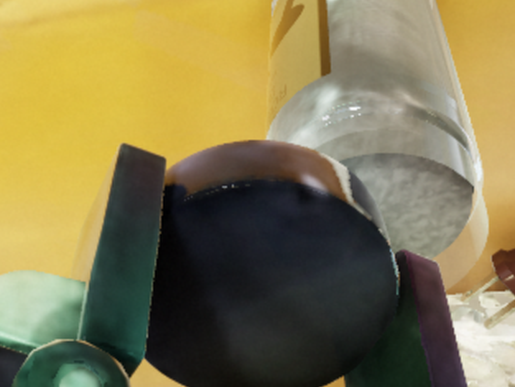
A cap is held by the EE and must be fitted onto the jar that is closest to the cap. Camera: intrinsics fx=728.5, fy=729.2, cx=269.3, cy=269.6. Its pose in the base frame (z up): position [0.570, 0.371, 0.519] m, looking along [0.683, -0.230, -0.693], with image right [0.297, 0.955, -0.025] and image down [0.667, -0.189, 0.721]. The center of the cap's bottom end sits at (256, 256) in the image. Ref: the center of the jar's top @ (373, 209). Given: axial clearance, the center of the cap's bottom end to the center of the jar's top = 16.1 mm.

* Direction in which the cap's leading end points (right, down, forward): [-0.05, -0.60, 0.80]
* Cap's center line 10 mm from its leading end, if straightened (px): (254, 300)
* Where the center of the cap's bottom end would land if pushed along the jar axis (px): (259, 195)
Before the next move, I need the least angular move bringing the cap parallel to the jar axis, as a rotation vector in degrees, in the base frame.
[7, 7, 0]
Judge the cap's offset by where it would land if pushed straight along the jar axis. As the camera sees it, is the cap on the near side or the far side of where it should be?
the near side
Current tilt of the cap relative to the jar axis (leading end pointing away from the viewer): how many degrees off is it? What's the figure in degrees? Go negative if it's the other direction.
9
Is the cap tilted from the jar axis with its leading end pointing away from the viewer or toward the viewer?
Away
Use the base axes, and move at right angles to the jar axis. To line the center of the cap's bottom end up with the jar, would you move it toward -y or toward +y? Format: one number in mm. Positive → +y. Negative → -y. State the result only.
19.6
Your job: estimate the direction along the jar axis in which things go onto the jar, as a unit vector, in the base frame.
[0.00, 0.00, -1.00]
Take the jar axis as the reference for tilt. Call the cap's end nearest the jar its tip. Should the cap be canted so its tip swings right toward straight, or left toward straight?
Right
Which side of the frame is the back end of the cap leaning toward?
Right
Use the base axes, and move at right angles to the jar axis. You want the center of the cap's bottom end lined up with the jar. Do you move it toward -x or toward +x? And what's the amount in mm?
+x, 9.3 mm
